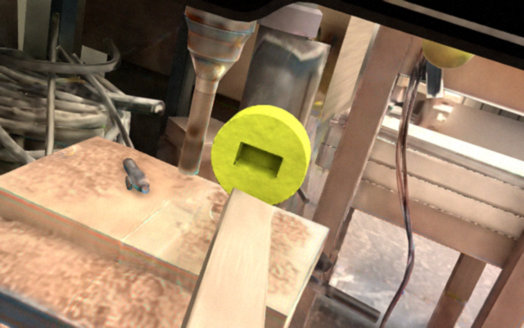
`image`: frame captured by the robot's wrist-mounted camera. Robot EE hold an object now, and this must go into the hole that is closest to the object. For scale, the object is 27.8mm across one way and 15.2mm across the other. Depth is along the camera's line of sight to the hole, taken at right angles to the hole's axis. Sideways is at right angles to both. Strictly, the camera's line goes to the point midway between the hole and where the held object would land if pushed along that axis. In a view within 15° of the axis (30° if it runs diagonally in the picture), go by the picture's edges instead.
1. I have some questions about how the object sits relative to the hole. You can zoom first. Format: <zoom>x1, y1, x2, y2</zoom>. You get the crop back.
<zoom>130, 88, 370, 328</zoom>
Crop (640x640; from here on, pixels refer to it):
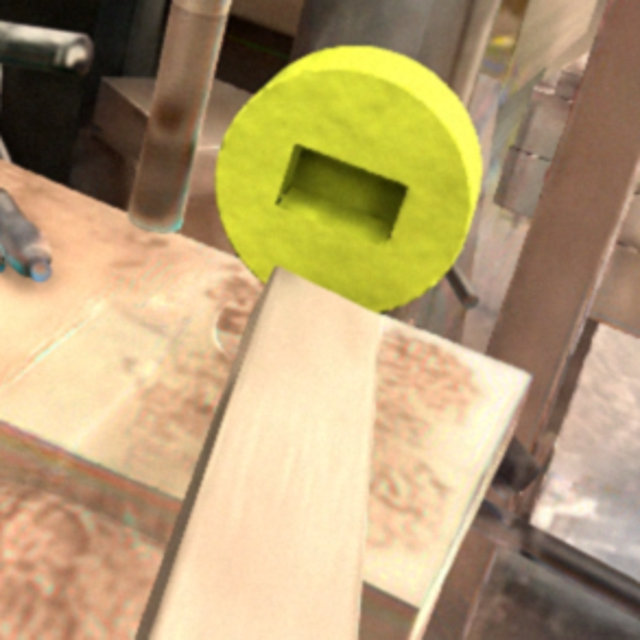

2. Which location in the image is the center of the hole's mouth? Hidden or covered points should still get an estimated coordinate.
(340, 196)

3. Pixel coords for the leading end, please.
(315, 317)

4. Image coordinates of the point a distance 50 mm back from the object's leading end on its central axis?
(295, 409)

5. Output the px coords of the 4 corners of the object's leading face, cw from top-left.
(275, 264), (383, 315), (354, 369), (248, 319)

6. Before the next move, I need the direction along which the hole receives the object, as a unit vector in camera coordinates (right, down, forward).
[0.19, -0.32, 0.93]

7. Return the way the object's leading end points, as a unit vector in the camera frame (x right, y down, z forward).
[0.05, -0.27, 0.96]

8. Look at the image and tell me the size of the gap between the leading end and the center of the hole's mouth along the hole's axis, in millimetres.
34.3 mm

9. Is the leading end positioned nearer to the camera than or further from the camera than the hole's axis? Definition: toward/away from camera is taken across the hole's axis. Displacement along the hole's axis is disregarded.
Further

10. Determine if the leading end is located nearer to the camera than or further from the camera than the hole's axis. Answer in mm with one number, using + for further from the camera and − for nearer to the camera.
15.8

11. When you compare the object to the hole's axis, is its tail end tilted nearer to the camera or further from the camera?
Nearer

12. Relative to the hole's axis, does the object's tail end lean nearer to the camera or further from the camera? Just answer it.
Nearer

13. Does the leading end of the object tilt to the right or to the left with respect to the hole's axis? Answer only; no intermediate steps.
Left

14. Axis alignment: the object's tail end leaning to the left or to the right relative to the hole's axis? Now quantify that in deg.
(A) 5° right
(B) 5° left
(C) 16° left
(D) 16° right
A

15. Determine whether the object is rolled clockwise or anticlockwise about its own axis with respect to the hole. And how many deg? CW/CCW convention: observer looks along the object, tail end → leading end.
Clockwise, 7°
